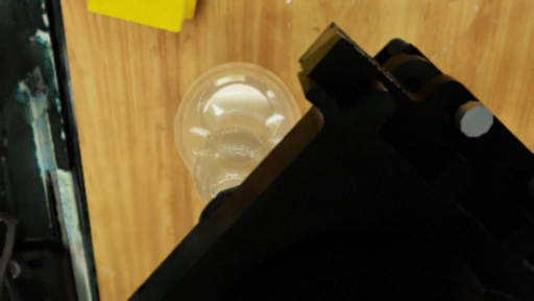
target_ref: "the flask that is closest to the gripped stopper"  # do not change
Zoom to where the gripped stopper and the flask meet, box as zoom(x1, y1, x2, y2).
zoom(160, 110, 280, 230)
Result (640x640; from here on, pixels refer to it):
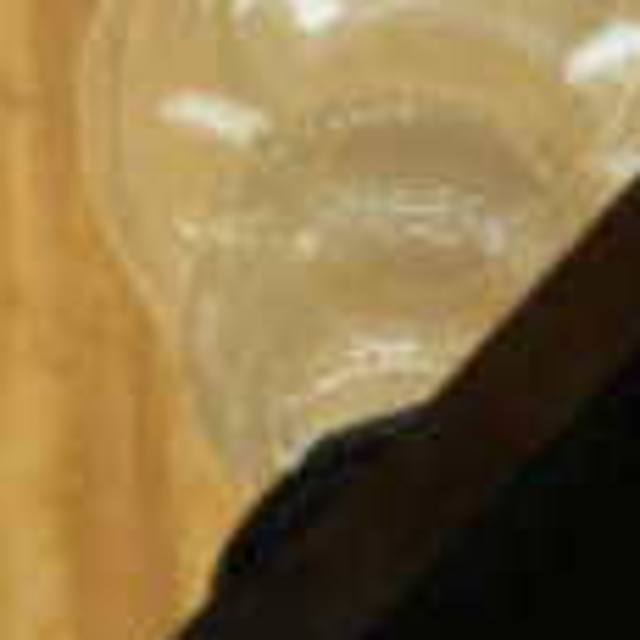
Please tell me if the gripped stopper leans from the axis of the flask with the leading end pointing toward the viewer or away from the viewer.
toward
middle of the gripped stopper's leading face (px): [403, 287]
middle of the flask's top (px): [431, 215]
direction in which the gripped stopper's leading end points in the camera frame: [-0.06, -0.44, 0.90]
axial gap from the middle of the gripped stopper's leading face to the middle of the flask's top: 20.9 mm
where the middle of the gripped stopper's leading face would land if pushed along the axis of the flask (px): [402, 209]
